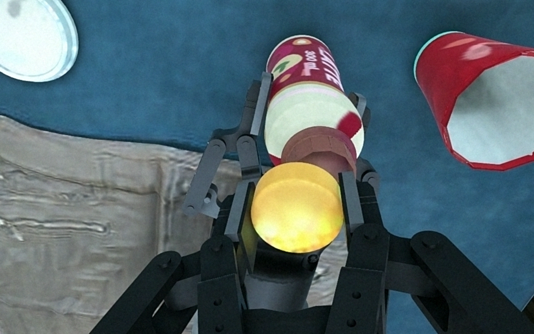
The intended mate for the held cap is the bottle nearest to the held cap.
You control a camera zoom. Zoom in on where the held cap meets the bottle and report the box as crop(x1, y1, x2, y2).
crop(200, 100, 400, 300)
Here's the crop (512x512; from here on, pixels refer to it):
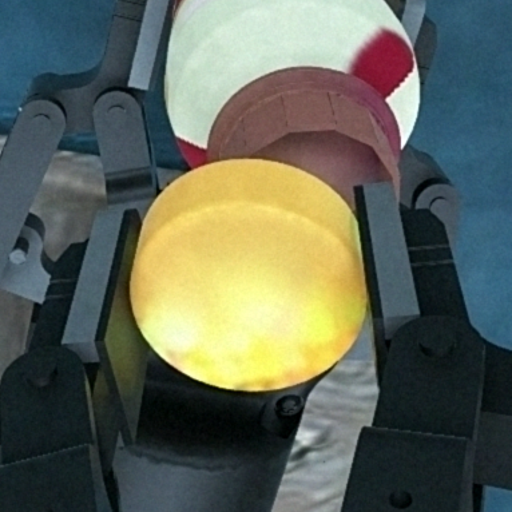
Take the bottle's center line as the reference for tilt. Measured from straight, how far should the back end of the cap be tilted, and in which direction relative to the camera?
2°, away from the camera
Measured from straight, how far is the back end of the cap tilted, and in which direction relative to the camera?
2°, toward the camera
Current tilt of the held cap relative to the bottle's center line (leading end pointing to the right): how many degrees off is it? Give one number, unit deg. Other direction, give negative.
4
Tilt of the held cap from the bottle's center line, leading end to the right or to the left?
Right
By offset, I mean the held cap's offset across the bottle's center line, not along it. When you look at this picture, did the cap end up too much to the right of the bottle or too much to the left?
left
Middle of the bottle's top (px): (311, 201)
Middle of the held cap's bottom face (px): (252, 246)
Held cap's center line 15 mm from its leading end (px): (249, 300)
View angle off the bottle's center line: 34°
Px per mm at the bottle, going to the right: 5.4
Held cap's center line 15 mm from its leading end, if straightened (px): (256, 301)
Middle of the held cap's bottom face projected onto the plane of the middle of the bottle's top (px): (248, 203)
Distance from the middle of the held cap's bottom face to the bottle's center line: 12 mm
